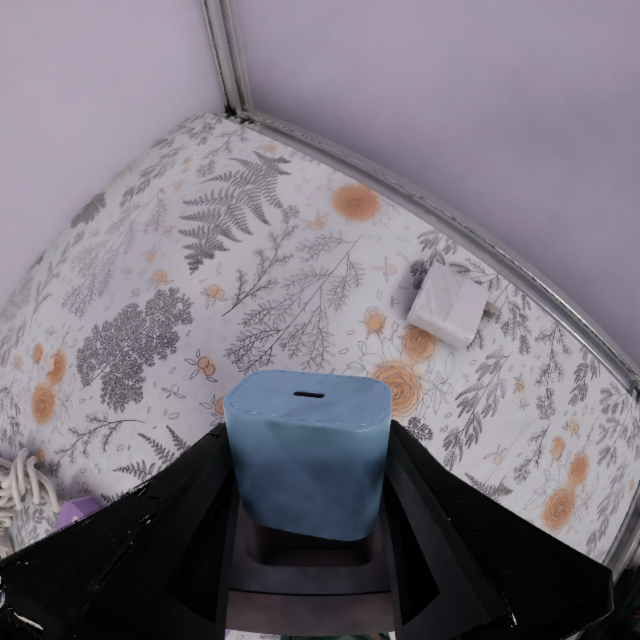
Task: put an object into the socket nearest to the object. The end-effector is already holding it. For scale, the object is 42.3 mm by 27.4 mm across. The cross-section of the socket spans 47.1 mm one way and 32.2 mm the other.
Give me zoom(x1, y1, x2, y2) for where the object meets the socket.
zoom(190, 350, 470, 630)
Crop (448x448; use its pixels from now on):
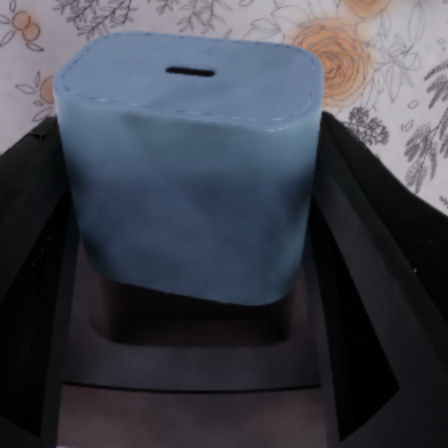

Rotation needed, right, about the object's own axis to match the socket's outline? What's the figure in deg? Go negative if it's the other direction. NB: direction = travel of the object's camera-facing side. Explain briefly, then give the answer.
Across its leading end, its midline runs from (166, 284) to (228, 295)
Matched to the socket, that would run from (164, 289) to (229, 290)
So it's rolled about 13° left
Answer: 13

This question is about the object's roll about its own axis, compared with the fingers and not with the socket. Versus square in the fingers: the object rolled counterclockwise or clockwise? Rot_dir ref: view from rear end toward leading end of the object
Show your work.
Across its leading end, its midline runs from (166, 284) to (228, 295)
Square in the fingers, that would run from (164, 290) to (229, 290)
So it's rolled about 13° clockwise
Answer: clockwise

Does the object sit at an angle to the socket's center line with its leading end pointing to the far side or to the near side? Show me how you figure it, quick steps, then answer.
Leading end at (197, 290)
50 mm back along its center line: (190, 109)
If it were straight, that would be at (189, 95)
The difference has a component of 12.4 px to the near side
At about 2.58 px/mm, that's 12.4 / 2.58 = 4.8 mm
Its rear end leans asin(4.8 / 50) = 6° that way, so its leading end points to the far side
Answer: far side

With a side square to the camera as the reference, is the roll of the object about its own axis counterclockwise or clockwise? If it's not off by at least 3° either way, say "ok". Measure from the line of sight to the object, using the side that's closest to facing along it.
clockwise
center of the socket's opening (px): (196, 292)
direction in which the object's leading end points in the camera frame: [0.01, 0.97, 0.26]
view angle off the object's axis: 37°
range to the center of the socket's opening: 12.1 cm

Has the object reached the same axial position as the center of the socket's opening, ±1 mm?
yes
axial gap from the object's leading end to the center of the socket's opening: 0.6 mm
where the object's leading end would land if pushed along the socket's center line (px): (197, 292)
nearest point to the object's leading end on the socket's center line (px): (196, 290)
